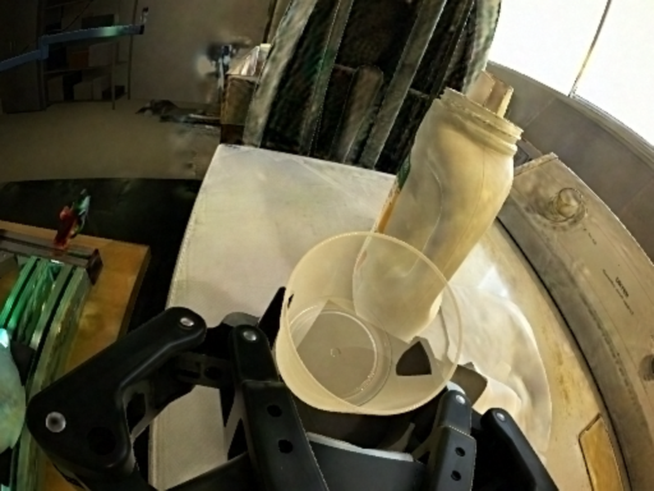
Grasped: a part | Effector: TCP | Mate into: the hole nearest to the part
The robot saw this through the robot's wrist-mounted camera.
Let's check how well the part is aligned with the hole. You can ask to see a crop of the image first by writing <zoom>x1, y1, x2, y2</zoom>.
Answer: <zoom>130, 151, 470, 491</zoom>
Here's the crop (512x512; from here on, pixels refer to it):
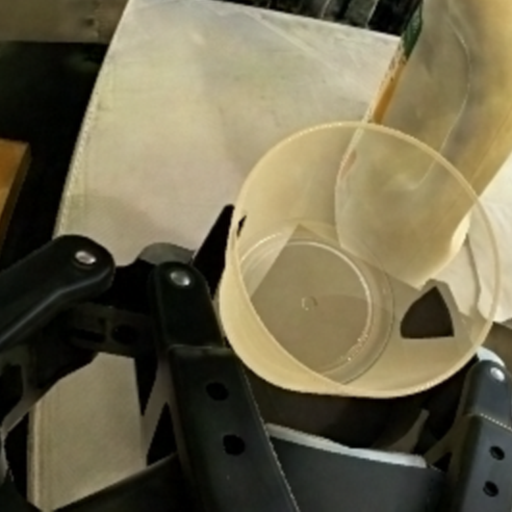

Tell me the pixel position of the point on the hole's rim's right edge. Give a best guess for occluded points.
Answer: (426, 371)

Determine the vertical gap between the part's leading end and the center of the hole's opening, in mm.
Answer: 19.1 mm

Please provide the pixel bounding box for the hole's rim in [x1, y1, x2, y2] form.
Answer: [264, 295, 427, 454]

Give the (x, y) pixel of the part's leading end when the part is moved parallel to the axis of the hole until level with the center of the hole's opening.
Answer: (292, 325)

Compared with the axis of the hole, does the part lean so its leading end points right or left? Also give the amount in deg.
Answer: Right, 2°

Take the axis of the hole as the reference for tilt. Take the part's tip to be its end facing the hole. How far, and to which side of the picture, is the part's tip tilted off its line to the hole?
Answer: 2° to the right

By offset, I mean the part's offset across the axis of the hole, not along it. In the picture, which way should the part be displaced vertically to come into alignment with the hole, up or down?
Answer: Down

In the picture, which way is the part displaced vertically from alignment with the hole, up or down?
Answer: Up

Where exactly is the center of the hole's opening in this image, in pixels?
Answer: (351, 371)

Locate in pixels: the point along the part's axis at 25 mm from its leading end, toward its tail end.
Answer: (331, 285)

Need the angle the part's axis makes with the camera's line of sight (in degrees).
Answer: 20°

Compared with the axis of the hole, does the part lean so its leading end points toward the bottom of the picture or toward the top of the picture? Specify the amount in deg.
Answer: Up, 13°

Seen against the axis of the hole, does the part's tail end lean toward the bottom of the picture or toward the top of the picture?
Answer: Down

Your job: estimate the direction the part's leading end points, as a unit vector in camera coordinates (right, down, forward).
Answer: [-0.25, 0.55, 0.80]

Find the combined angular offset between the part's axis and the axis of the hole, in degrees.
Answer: 13°
